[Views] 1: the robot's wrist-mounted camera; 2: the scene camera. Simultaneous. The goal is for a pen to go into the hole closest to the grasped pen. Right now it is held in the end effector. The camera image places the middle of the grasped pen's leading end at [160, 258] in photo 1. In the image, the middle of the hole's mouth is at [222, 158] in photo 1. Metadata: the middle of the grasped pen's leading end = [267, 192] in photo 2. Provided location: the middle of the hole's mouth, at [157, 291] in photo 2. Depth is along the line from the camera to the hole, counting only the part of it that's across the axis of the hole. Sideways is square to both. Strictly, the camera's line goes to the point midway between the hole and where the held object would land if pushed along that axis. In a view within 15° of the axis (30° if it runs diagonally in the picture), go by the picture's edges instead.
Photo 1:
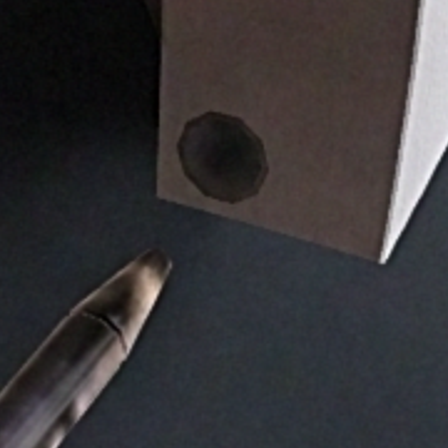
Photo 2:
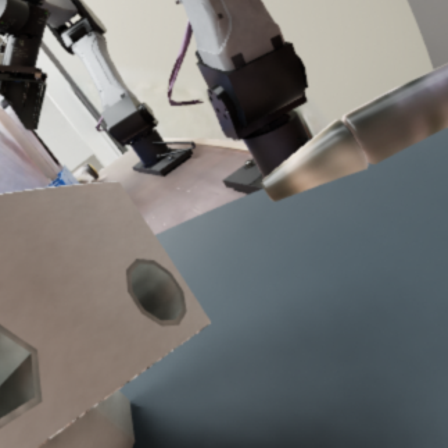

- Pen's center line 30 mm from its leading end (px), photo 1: [44, 399]
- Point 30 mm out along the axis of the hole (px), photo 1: [142, 242]
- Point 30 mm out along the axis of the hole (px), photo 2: [273, 206]
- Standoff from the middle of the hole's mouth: 30.0 mm
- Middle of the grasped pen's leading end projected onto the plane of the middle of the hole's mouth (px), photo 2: [154, 277]
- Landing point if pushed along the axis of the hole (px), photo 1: [237, 172]

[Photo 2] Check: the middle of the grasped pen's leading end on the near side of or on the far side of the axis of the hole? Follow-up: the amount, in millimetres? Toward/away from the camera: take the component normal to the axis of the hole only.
Far side, 2.2 mm

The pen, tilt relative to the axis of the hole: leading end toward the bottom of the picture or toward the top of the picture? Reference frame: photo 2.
Up

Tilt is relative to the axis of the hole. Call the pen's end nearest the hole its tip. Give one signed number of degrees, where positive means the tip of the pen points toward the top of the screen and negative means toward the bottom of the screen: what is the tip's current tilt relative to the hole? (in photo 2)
5

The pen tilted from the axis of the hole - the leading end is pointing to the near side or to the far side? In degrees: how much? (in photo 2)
Near side, 9 deg

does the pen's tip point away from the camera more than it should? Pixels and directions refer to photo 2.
no
